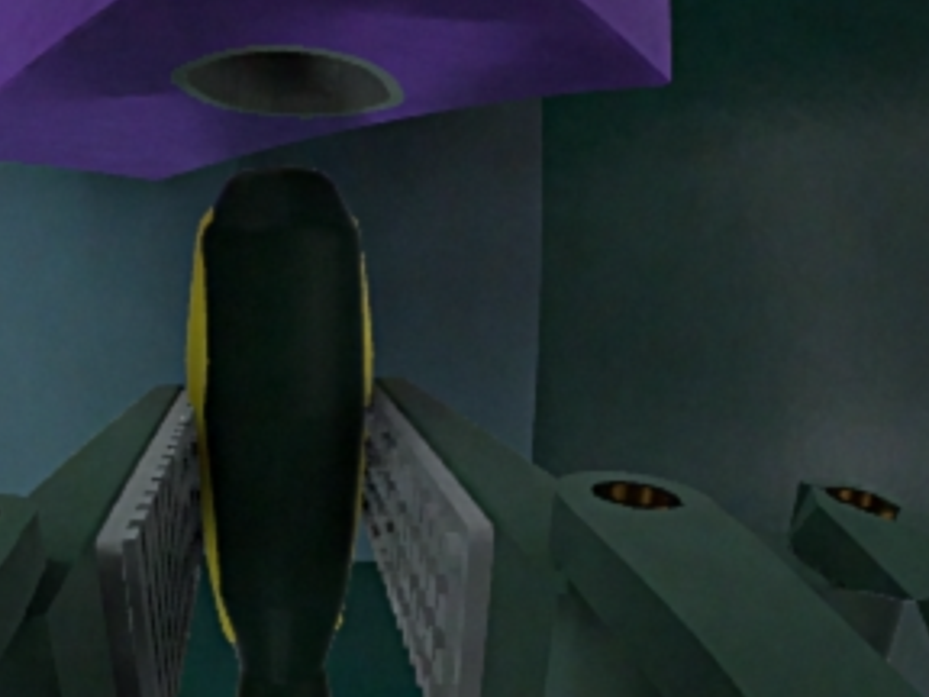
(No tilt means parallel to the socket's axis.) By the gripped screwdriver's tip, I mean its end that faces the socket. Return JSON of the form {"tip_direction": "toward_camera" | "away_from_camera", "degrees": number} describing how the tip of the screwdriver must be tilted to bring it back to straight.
{"tip_direction": "away_from_camera", "degrees": 5}
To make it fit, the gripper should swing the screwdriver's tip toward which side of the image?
Right
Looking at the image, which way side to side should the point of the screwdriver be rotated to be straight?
Right
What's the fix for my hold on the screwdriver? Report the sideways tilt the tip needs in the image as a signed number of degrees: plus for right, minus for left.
3°
